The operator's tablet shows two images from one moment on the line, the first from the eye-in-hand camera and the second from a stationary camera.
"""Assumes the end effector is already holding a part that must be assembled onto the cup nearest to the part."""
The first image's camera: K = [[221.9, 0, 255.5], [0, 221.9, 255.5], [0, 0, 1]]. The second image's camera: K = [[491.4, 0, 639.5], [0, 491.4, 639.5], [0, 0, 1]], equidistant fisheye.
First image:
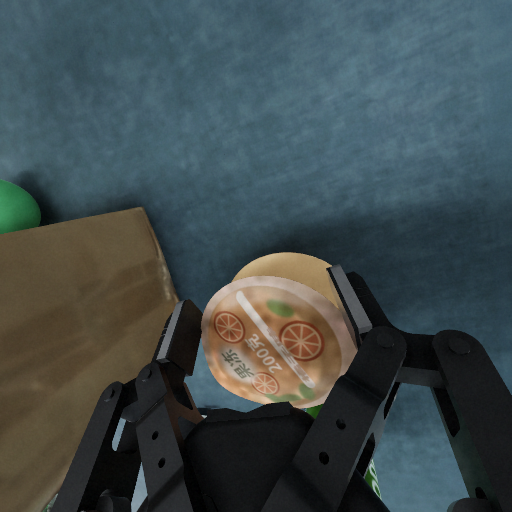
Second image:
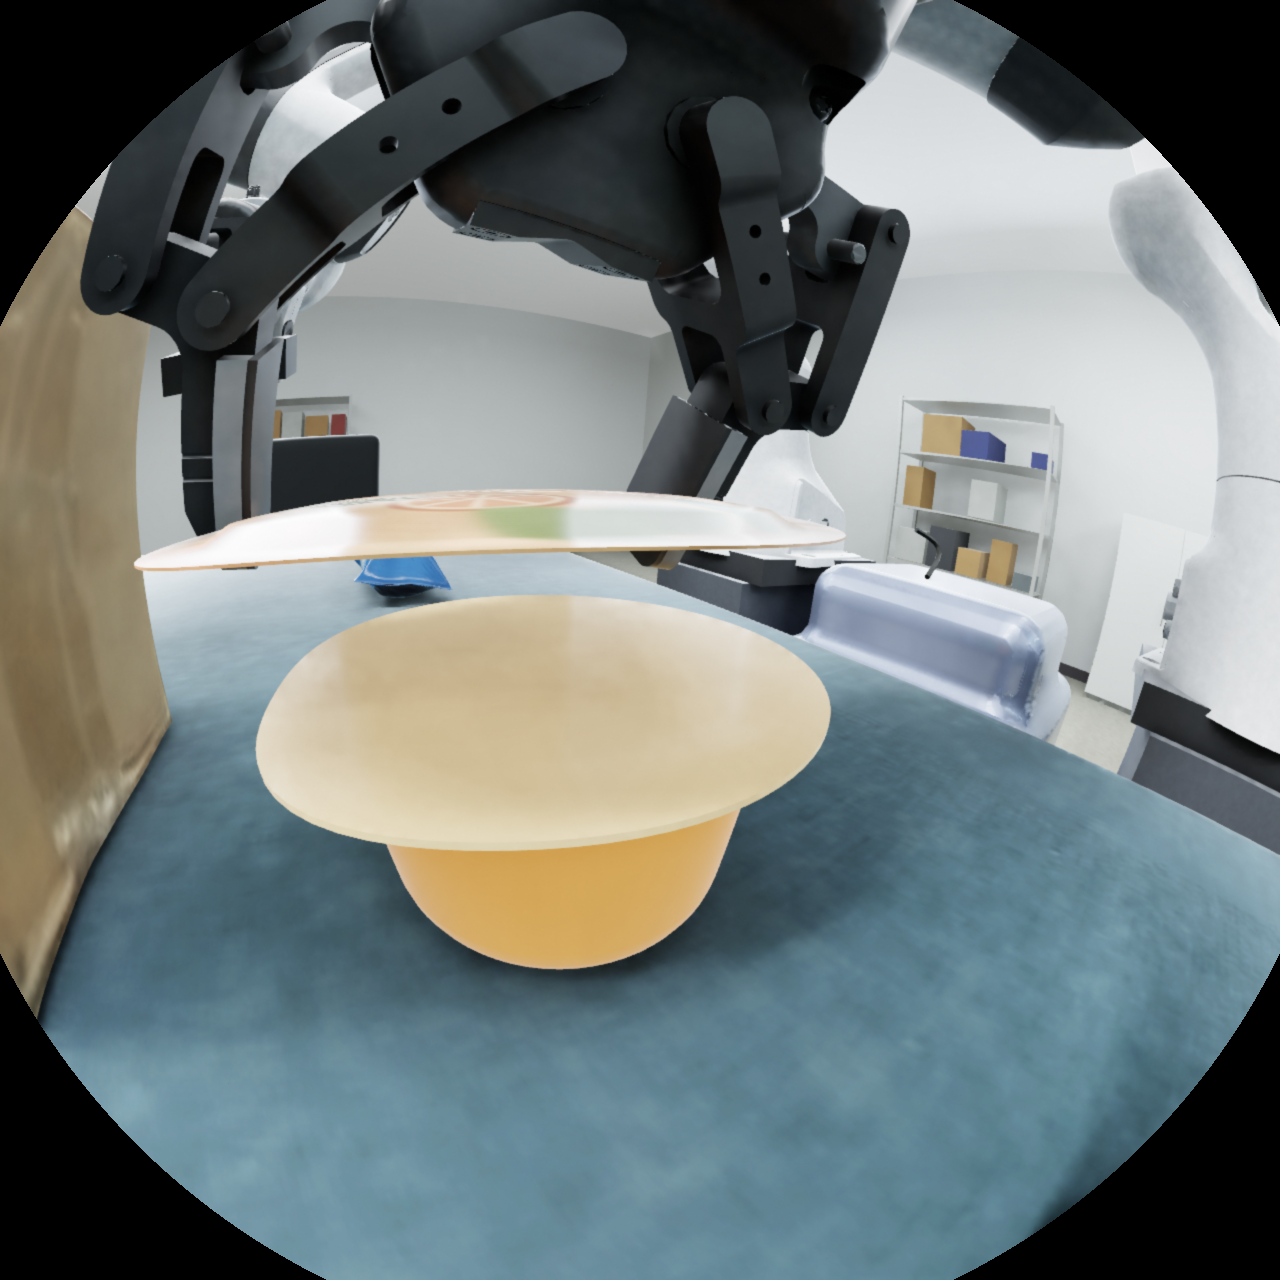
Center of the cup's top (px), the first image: [286, 320]
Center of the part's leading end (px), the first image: [268, 350]
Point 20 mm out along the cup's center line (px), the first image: [282, 340]
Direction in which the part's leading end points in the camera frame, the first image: [0.27, -0.31, 0.91]
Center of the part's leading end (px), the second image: [501, 510]
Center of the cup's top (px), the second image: [546, 660]
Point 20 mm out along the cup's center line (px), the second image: [549, 539]
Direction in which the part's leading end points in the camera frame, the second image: [-0.05, 0.95, 0.31]
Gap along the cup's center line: 2.47 cm
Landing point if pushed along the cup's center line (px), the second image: [501, 672]
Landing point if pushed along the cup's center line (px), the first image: [275, 325]

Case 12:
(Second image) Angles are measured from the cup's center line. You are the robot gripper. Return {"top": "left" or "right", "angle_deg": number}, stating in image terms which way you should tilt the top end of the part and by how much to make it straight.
{"top": "right", "angle_deg": 2}

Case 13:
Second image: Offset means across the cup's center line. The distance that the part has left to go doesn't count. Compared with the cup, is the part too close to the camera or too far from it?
Too close

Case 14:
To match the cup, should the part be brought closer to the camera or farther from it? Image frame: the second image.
Farther

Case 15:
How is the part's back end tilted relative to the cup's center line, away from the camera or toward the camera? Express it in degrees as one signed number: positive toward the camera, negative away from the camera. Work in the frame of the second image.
0

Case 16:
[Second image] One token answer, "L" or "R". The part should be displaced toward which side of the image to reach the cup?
R

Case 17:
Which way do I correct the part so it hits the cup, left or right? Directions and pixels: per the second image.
right
